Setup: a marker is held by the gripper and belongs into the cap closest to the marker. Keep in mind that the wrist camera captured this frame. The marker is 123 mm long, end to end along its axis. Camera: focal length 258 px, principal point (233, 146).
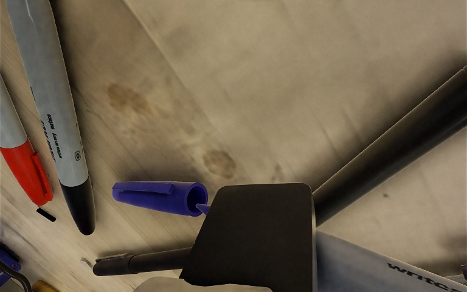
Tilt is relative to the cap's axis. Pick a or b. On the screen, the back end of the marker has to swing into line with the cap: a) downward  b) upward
b
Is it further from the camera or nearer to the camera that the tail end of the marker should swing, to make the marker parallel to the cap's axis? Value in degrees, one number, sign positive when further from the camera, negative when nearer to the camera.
+4
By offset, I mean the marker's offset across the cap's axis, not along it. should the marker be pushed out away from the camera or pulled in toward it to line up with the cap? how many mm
pushed out away from the camera, 9.4 mm
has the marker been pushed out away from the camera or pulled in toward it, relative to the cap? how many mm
pulled in toward the camera, 9.4 mm
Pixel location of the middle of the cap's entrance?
(196, 199)
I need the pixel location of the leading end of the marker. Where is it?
(196, 205)
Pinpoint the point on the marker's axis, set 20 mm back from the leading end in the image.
(247, 228)
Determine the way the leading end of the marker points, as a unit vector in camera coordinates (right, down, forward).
[-0.73, -0.13, 0.67]
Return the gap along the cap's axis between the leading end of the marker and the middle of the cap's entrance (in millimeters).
9.3
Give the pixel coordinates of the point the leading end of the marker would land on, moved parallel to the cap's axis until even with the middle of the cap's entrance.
(175, 202)
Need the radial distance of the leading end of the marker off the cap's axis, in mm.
9.5
